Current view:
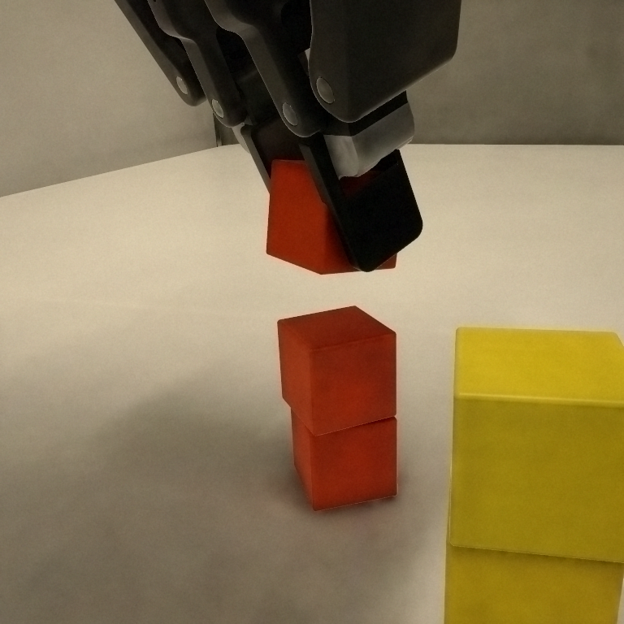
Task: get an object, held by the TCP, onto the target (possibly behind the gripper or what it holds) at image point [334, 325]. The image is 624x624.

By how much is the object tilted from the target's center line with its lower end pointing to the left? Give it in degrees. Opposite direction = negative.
+7.3

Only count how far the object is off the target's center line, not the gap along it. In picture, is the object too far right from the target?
No

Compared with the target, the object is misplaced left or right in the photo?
Left

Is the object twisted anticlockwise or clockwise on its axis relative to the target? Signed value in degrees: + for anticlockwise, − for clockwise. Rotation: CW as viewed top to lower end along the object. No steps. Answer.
+13.6

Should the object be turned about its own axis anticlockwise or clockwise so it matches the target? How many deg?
13.6° clockwise

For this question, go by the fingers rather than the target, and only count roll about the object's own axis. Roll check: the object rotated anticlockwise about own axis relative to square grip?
Yes

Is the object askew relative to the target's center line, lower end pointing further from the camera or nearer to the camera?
Nearer

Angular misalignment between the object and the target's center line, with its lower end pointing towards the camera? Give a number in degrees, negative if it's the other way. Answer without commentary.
+4.1

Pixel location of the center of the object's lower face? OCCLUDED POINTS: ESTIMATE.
(329, 261)

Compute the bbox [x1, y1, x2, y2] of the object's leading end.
[264, 249, 396, 275]

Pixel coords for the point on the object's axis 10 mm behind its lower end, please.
(333, 224)

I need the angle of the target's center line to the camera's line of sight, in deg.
68.8

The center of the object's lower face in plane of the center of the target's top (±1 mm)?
No

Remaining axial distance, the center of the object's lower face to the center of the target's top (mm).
18.2 mm

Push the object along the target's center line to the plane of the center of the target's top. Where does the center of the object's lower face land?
(332, 324)

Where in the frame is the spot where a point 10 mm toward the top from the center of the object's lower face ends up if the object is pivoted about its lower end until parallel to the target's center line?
(328, 225)

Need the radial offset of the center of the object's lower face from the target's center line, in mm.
1.0
